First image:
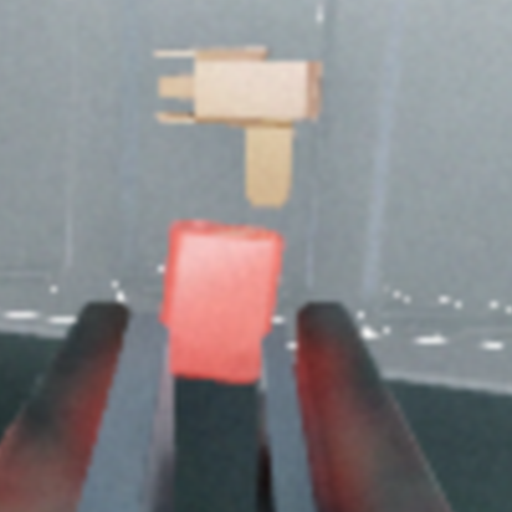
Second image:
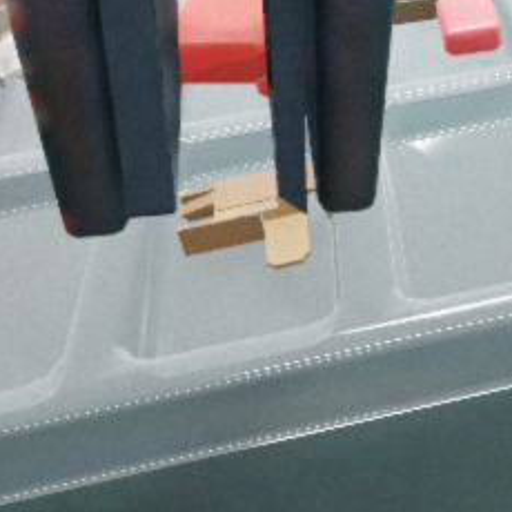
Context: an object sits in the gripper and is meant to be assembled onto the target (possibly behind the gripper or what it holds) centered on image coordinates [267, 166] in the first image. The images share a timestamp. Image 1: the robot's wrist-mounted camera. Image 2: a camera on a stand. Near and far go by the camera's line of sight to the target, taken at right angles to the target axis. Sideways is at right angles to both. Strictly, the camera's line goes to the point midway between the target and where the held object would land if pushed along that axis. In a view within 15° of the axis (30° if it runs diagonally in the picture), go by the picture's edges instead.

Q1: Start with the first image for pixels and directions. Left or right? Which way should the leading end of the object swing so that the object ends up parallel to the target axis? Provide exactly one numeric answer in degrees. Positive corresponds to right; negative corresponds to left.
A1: 10.1
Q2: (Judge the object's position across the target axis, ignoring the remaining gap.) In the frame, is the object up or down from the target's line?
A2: It's down from the line in the frame.
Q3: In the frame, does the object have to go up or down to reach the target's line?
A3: It has to go up in the frame.
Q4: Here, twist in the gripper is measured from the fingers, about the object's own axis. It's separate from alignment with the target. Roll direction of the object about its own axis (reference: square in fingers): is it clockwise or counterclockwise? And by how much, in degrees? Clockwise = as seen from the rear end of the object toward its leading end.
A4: 7.2° clockwise
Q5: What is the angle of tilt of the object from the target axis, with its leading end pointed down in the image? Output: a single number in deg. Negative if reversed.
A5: -1.6
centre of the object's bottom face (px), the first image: x=218, y=292
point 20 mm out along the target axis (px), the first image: x=231, y=204
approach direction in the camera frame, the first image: [0.22, -0.29, 0.93]
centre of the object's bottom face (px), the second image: x=227, y=55
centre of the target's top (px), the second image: x=286, y=238
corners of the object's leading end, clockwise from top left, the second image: x=188, y=24, x=279, y=26, x=269, y=89, x=167, y=89
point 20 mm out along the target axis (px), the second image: x=240, y=73
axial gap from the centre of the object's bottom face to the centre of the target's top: 25.1 mm
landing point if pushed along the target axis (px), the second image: x=289, y=274
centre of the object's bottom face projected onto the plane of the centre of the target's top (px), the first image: x=266, y=225
